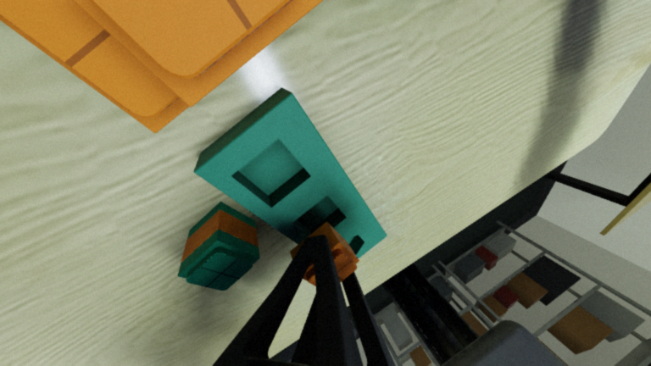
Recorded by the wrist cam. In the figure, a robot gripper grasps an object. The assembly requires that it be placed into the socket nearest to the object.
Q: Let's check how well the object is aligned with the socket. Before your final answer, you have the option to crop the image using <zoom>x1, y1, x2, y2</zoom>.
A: <zoom>230, 160, 350, 280</zoom>
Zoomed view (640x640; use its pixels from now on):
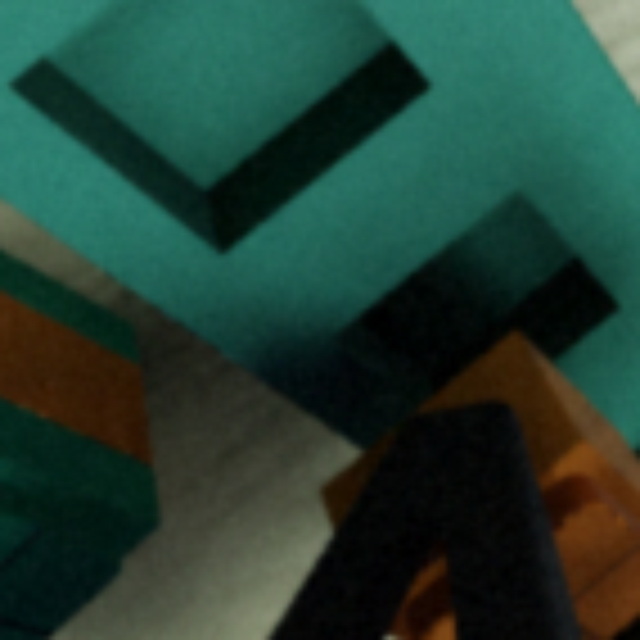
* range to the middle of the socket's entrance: 14.9 cm

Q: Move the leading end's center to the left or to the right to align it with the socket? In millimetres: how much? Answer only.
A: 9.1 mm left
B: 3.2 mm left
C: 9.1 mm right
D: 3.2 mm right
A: C
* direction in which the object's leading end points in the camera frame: [-0.40, -0.49, 0.78]
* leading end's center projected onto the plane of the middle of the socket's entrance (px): x=442, y=378

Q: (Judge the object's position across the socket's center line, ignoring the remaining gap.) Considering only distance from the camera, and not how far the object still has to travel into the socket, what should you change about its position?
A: Move it closer to the camera

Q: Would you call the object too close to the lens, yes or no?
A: No

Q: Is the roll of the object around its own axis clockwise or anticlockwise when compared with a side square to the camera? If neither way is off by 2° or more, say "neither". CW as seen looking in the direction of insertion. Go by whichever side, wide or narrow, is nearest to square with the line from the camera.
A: anticlockwise
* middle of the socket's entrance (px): x=485, y=322
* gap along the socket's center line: 15.8 mm
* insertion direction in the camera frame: [-0.38, -0.49, 0.78]
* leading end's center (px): x=480, y=459
